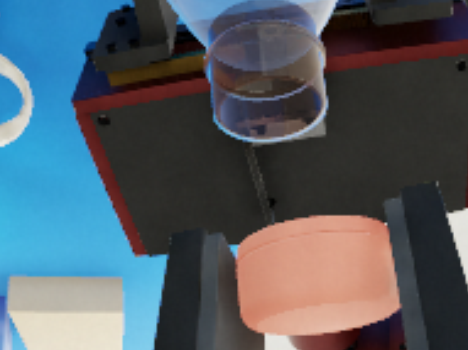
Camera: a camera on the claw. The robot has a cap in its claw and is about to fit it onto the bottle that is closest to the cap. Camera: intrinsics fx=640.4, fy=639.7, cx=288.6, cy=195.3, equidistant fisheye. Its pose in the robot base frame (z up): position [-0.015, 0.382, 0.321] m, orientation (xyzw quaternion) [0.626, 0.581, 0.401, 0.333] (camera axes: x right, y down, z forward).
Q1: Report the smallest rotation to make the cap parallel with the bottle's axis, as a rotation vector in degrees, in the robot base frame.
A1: [0, -4, 0]

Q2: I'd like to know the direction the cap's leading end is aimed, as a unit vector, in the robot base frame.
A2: [-0.06, 0.01, -1.00]

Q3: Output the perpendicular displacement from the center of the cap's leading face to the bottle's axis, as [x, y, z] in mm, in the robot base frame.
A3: [4.8, -4.9, 0.0]

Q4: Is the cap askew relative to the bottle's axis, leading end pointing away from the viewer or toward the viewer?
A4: Toward

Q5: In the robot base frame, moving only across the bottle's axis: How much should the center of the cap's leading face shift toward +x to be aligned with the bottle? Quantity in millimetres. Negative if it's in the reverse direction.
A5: 5

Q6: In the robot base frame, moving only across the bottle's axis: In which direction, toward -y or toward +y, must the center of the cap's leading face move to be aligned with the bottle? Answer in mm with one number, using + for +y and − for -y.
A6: -5

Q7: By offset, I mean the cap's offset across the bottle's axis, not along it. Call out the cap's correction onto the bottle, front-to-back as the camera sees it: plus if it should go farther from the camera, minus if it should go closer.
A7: +4 mm
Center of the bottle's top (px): [270, 111]
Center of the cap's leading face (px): [314, 243]
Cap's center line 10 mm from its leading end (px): [321, 294]
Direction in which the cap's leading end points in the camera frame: [-0.11, -0.91, 0.40]
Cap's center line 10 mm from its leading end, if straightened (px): [321, 293]
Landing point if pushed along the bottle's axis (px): [292, 96]
